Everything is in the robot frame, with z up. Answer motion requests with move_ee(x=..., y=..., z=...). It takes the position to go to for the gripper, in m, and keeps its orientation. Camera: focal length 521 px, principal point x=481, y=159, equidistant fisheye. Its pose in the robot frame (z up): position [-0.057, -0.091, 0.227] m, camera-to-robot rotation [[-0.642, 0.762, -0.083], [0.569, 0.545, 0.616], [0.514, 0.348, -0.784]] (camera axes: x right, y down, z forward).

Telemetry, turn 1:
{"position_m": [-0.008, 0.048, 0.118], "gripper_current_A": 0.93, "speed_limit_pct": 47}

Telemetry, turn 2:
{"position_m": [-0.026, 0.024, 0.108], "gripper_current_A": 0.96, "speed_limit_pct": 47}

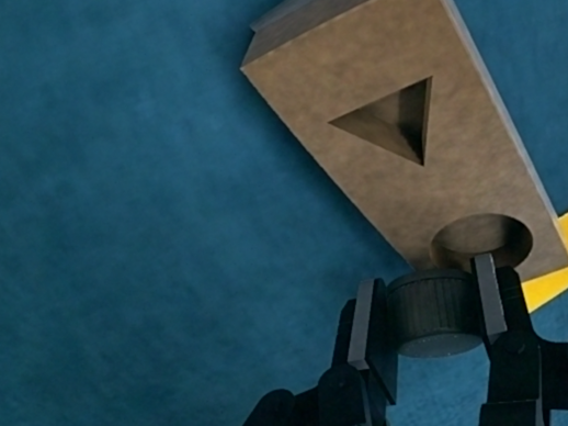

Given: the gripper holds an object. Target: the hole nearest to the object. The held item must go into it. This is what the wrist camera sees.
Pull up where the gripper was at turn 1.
[-0.008, 0.048, 0.118]
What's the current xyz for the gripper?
[-0.026, 0.024, 0.108]
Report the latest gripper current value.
0.96 A
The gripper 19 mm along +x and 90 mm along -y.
move_ee(x=-0.007, y=-0.066, z=0.108)
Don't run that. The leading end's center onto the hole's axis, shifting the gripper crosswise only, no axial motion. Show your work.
Now at [-0.026, 0.024, 0.108]
Move by [-0.014, 0.009, 0.008]
x: -0.026 - 0.014 = -0.040
y: 0.024 + 0.009 = 0.033
z: 0.108 + 0.008 = 0.116
Final answer: move_ee(x=-0.040, y=0.033, z=0.116)
